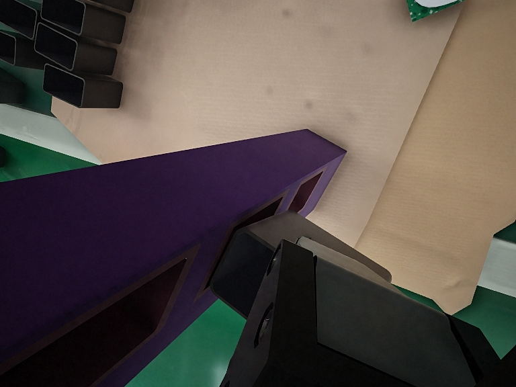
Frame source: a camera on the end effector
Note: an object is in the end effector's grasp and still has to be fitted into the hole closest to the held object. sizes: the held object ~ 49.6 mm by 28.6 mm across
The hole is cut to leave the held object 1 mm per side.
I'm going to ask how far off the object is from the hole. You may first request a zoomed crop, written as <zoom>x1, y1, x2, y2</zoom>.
<zoom>150, 120, 360, 330</zoom>
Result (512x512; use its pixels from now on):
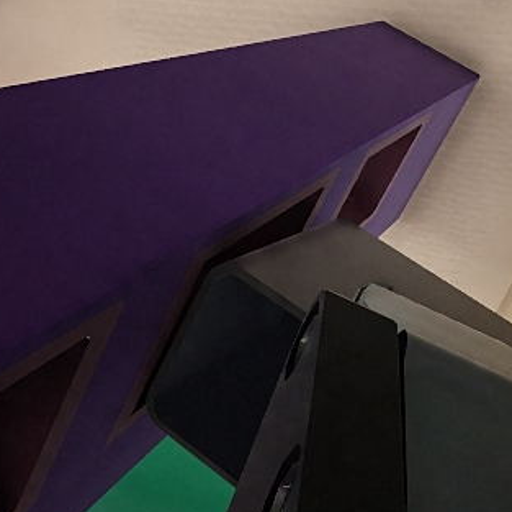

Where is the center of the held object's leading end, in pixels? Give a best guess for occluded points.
(248, 298)

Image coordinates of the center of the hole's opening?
(238, 288)

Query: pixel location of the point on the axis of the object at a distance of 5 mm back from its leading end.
(271, 315)

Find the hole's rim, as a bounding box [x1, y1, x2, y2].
[129, 184, 326, 417]

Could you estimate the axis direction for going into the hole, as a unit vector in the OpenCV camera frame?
[-0.82, -0.52, 0.25]

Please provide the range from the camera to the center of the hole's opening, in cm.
15.7 cm

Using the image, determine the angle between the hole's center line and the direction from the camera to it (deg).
78

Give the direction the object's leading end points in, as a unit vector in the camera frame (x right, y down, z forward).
[-0.80, -0.51, 0.31]

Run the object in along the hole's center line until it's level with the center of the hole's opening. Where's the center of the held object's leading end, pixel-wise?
(232, 287)

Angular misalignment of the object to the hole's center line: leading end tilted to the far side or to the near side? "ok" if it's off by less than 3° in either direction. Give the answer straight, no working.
far side

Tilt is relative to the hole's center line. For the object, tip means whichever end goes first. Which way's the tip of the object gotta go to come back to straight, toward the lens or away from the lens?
Toward

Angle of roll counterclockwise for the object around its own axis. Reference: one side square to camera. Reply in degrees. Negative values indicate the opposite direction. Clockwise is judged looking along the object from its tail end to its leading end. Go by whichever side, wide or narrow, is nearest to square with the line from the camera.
24

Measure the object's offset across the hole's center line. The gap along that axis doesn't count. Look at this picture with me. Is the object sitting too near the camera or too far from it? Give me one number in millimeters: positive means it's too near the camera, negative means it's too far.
+5.0 mm

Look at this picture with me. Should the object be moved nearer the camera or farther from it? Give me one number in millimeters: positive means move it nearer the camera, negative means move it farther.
-5.0 mm

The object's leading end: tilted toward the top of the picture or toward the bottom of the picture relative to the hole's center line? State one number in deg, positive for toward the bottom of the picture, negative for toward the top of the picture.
-1

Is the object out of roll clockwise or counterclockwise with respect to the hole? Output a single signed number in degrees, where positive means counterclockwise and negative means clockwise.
-6
